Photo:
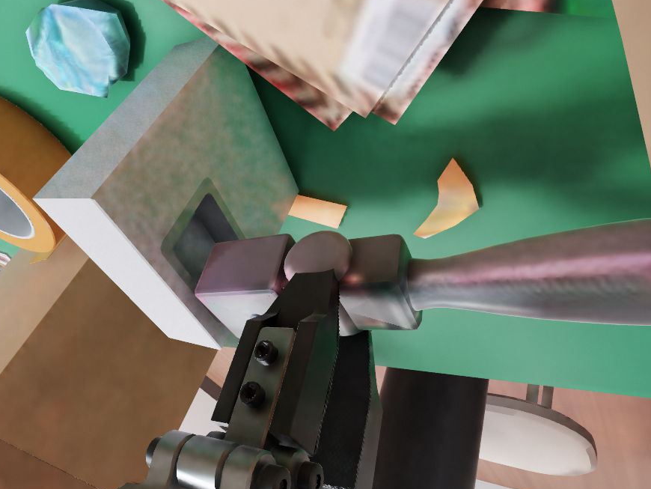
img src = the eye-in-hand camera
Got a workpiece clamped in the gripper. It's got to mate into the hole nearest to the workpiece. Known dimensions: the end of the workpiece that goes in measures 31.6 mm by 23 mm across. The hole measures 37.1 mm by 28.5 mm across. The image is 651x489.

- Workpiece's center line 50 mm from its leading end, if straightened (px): (356, 311)
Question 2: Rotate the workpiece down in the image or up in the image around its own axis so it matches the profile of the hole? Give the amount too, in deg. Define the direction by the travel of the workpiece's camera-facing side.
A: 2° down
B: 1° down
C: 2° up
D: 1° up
C
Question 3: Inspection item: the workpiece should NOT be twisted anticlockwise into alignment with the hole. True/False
True
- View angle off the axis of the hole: 52°
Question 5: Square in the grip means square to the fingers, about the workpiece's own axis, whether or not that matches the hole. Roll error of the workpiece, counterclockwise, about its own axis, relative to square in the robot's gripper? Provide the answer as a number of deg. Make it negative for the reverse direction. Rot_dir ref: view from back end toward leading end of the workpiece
1
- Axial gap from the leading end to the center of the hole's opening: 5.6 mm
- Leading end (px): (225, 292)
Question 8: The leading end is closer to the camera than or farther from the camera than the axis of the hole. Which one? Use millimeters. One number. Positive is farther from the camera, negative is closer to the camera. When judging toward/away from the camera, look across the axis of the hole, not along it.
2.5
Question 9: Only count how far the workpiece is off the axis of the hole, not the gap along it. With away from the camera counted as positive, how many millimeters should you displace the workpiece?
-2.5 mm
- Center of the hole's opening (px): (214, 252)
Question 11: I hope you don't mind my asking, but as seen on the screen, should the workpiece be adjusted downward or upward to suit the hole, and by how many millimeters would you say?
Upward, 14.0 mm
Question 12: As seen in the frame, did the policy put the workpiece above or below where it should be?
Below
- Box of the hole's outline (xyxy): [170, 189, 248, 312]
